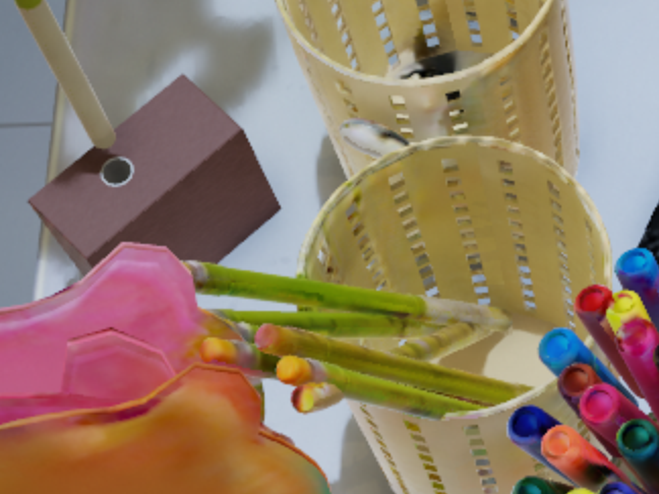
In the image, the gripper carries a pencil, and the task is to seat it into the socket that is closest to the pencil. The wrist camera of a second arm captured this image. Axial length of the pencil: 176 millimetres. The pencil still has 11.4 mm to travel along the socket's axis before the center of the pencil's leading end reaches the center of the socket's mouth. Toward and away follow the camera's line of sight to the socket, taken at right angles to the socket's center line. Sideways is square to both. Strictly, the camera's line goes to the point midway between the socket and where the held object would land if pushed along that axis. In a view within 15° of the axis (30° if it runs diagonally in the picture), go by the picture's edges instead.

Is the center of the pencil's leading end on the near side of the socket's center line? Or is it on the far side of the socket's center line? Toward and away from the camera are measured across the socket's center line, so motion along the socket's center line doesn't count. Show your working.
Leading end at (105, 141), socket at (117, 171)
Gap along the axis ≈ 11.4 mm
Pushed straight in, it lands at (118, 162)
Its miss has a component of 7.4 px to the far side
Scale that way ≈ 2.74 px/mm
Offset = 7.4 / 2.74 = 2.7 mm
Answer: far side
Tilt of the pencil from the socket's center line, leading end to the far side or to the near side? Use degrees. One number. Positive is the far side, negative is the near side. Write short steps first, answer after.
If it were straight, the pencil would be seen about 38° from end-on
It's seen about 41° from end-on
Its back end leans 41 - 38 = 3° to the far side, so its leading end points to the near side
Answer: -3
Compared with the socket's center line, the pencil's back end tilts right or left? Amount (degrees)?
right, 3°
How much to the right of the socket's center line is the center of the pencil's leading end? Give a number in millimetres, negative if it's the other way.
1.9
